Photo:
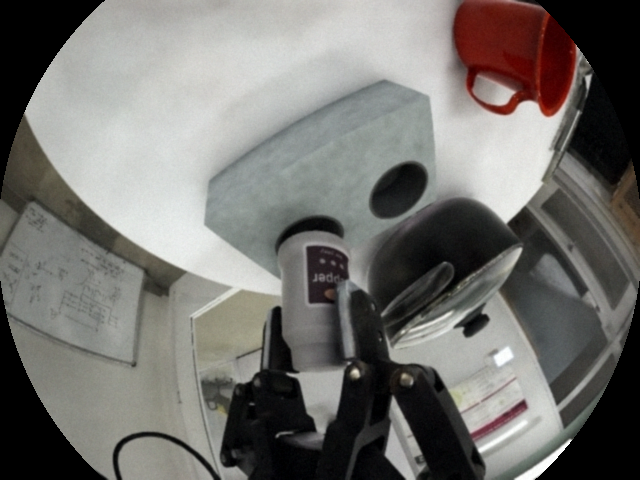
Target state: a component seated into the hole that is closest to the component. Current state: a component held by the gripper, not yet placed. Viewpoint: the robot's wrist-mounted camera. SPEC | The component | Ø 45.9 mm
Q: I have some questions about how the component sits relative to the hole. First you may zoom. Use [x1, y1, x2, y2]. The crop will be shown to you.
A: [180, 130, 470, 420]
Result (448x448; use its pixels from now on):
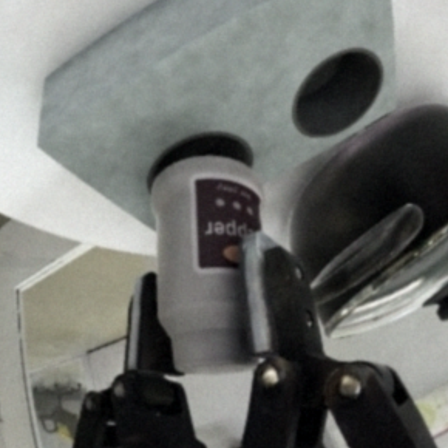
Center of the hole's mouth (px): (201, 174)
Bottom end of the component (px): (207, 192)
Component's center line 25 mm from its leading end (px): (209, 246)
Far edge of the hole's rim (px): (212, 201)
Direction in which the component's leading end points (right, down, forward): [-0.04, -0.75, 0.66]
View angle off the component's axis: 53°
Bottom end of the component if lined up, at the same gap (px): (212, 201)
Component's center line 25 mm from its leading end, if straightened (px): (227, 243)
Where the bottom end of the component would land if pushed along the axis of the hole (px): (196, 165)
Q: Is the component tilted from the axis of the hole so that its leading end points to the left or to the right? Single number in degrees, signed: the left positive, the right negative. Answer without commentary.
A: -15
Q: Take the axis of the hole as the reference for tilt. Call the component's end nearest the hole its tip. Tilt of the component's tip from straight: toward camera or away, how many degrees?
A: Away, 4°
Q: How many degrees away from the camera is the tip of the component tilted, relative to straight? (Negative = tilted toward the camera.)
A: 4°
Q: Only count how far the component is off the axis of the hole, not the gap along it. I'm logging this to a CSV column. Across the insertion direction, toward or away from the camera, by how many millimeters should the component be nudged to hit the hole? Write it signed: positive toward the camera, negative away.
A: -8
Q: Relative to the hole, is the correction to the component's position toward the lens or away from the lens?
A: Away from the lens
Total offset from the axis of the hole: 8 mm
